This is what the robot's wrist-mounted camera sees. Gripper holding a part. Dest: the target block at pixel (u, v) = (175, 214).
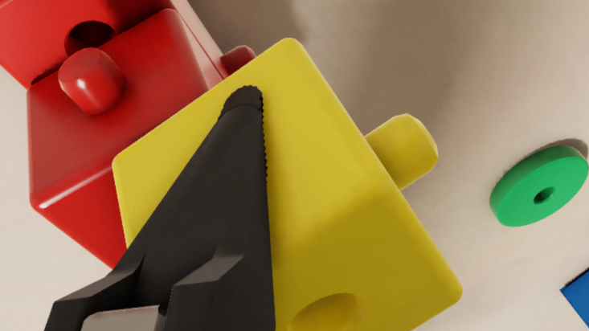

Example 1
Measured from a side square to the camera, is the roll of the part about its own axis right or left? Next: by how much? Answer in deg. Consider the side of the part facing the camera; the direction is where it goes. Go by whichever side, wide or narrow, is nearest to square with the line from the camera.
left, 14.1°

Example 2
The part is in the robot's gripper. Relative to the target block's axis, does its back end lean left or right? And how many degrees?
left, 0.5°

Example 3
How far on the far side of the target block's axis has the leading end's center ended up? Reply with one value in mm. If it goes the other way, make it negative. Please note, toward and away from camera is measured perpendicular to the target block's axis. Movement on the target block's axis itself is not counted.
-9

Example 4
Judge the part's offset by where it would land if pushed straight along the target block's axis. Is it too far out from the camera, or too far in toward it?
Too far in toward the camera, 9 mm.

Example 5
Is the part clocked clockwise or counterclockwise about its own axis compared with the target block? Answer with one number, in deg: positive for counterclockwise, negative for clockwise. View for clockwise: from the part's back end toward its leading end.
5.0

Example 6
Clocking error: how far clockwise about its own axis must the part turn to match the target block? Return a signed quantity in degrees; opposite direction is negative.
5.0
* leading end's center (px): [253, 155]
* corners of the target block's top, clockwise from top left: [30, 212], [207, 106], [291, 215], [149, 299]
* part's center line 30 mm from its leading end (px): [314, 290]
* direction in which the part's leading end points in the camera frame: [-0.34, -0.65, 0.68]
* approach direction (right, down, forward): [-0.35, -0.65, 0.67]
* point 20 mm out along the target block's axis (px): [200, 302]
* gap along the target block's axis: 2 mm
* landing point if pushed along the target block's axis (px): [250, 149]
